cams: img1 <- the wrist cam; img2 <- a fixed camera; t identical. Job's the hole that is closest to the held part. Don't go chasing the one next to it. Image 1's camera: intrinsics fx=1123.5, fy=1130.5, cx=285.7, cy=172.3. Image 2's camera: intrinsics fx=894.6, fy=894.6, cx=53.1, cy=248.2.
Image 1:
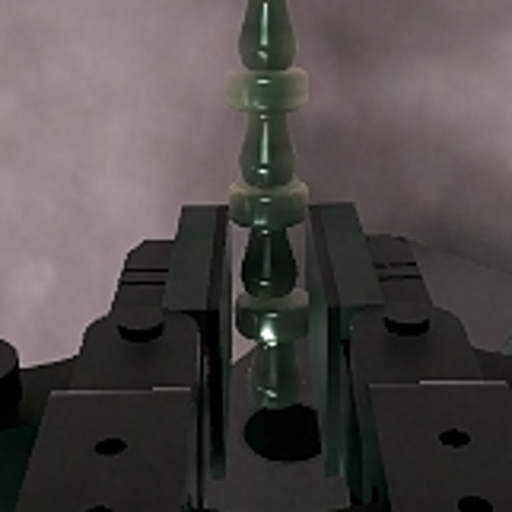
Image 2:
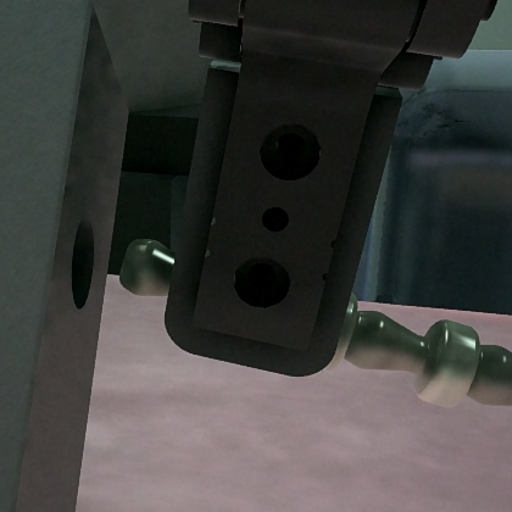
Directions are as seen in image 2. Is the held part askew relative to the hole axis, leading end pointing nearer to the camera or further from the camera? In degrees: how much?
6 degrees nearer

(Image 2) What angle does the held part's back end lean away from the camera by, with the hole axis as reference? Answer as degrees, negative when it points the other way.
+6

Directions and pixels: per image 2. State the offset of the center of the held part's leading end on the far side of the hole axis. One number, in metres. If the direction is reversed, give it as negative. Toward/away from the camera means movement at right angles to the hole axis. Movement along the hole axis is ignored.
+0.002

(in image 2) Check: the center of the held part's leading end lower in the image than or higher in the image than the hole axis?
higher

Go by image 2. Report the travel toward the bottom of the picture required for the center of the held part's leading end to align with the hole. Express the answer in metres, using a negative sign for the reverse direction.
+0.001

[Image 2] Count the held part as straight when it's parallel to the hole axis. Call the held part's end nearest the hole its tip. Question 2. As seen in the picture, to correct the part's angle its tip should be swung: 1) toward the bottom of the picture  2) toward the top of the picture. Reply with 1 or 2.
1

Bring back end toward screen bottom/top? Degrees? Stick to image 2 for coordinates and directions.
Toward screen top, 13°
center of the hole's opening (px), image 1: (288, 431)
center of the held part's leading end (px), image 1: (275, 401)
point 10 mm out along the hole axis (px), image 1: (288, 377)
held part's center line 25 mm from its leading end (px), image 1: (273, 236)
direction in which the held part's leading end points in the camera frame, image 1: [0.01, 0.97, 0.22]
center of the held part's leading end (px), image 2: (124, 261)
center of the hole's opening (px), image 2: (83, 262)
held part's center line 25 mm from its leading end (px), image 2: (295, 313)
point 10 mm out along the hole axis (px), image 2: (152, 267)
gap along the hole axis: 0.006 m
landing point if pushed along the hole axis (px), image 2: (86, 258)
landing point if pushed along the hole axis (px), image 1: (275, 431)
